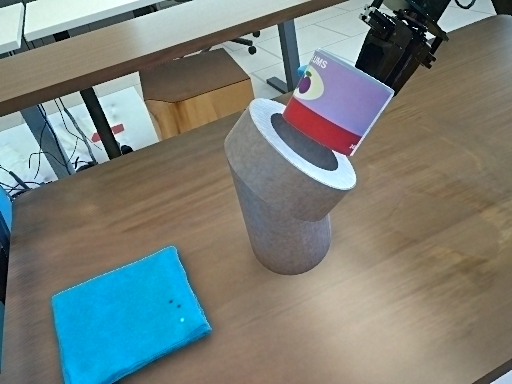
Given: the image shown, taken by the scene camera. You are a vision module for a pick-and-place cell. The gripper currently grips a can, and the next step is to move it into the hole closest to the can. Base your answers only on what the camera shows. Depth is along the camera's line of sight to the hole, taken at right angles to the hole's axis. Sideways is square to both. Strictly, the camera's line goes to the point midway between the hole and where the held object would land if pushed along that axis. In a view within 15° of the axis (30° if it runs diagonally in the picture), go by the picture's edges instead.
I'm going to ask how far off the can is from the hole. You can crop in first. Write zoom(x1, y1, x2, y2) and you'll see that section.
zoom(200, 50, 390, 240)
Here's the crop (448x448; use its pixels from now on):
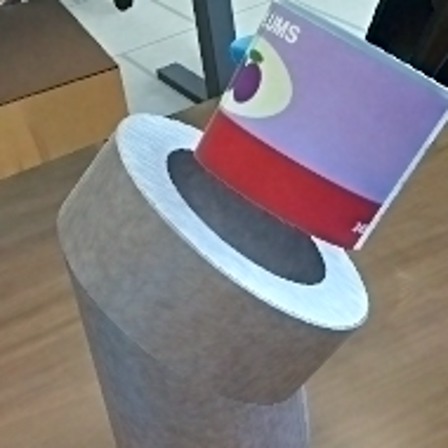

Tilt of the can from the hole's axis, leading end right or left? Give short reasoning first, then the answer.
Leading end at (276, 200)
50 mm back along its center line: (357, 63)
If it were straight, that would be at (377, 79)
The difference has a component of 25.0 px left
At about 3.21 px/mm, that's 25.0 / 3.21 = 7.8 mm
Its tail end leans asin(7.8 / 50) = 9° that way, so its leading end points right
Answer: Right

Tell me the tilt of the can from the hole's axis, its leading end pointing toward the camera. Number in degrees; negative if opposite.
9

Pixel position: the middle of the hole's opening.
(247, 214)

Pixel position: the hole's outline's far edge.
(267, 191)

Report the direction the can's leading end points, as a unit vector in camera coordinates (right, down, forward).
[-0.47, 0.82, 0.32]

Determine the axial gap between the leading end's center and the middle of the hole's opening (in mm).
8.3 mm

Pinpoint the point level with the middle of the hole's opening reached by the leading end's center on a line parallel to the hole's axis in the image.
(260, 218)

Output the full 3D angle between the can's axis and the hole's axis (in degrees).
13°
